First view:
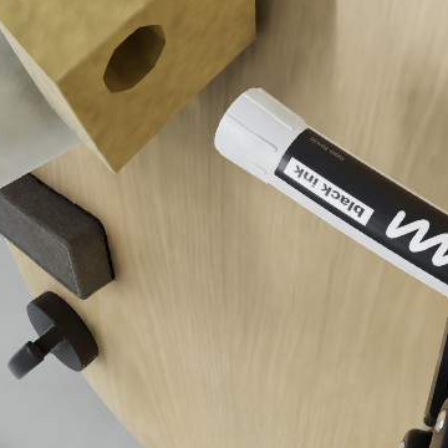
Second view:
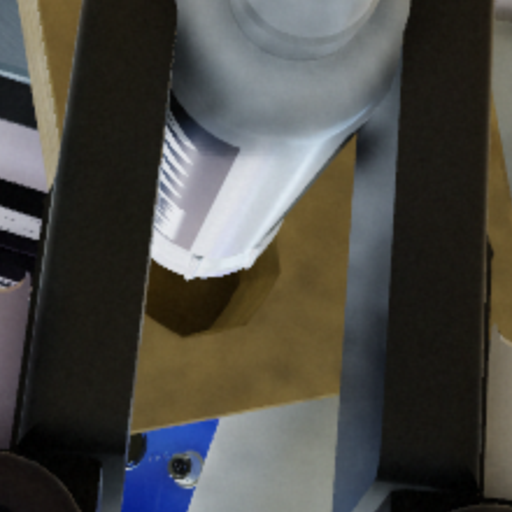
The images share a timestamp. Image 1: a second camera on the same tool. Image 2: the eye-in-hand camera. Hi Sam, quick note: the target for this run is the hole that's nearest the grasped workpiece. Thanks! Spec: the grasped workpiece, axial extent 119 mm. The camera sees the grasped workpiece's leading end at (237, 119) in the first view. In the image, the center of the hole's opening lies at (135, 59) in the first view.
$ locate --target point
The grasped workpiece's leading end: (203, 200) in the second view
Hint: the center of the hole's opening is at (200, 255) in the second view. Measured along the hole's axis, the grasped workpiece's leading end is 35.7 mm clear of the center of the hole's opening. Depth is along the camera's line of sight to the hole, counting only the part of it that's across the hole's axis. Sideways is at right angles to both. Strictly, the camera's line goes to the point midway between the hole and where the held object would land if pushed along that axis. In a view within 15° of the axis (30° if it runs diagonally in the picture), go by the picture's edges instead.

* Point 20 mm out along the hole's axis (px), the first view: (183, 102)
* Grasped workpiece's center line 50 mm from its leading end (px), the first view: (403, 228)
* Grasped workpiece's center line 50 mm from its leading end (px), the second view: (241, 120)
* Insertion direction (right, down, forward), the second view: [-0.21, 0.10, 0.97]
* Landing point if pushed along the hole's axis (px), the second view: (165, 224)
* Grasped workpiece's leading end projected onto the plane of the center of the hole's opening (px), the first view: (146, 39)

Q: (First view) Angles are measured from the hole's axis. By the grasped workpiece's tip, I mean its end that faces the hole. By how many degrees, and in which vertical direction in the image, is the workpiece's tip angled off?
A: 5° down

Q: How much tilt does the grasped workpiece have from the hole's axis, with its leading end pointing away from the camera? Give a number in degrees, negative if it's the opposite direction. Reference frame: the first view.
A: 3
